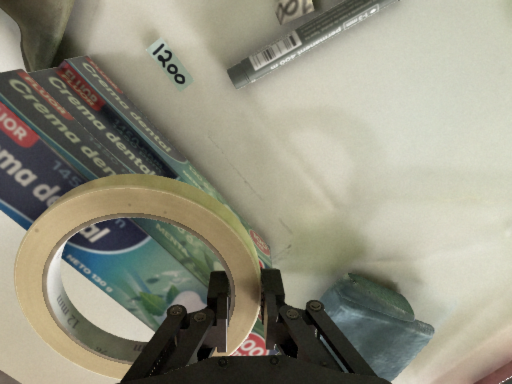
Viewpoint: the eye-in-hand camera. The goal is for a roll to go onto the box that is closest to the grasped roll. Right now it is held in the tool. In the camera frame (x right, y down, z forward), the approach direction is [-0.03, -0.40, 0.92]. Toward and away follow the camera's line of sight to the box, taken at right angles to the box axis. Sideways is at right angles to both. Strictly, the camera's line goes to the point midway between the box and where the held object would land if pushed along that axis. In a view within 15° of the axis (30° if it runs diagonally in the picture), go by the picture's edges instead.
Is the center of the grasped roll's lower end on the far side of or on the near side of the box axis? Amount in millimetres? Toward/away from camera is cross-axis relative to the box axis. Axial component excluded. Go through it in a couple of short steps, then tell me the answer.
Leading end at (147,278), box at (123,263)
Gap along the axis ≈ 1.3 mm
Pushed straight on, it lands at (148,277)
Its miss has a component of 4.3 px to the far side
Scale that way ≈ 1.77 px/mm
Offset = 4.3 / 1.77 = 2.4 mm
=> far side, 2.4 mm
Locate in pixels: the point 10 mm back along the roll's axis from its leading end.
(142,292)
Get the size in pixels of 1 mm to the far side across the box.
1.8
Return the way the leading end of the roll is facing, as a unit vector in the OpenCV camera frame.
[-0.05, -0.40, 0.91]
